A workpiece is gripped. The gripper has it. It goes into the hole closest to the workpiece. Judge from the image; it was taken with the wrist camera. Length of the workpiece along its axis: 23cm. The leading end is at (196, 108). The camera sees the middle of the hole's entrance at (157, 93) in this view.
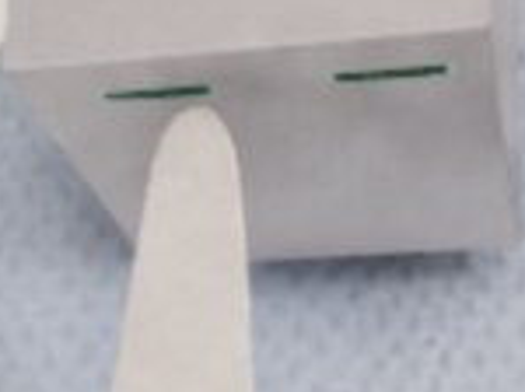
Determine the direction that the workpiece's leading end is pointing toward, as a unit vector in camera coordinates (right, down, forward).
[0.05, -0.97, 0.25]
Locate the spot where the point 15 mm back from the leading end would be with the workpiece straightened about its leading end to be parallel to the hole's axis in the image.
(190, 231)
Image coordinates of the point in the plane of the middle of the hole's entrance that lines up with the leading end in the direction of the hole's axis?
(198, 73)
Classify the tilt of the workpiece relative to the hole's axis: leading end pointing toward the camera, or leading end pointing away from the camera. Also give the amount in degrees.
1 deg away
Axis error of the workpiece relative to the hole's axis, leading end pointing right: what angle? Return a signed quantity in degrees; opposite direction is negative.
0
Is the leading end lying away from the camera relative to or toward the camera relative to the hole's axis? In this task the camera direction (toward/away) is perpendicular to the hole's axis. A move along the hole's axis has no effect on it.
Toward
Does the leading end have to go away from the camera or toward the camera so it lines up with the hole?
Away
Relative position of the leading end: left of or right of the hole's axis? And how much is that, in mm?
4.6 mm right
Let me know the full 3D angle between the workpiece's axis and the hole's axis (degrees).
2
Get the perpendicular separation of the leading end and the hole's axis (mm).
7.2
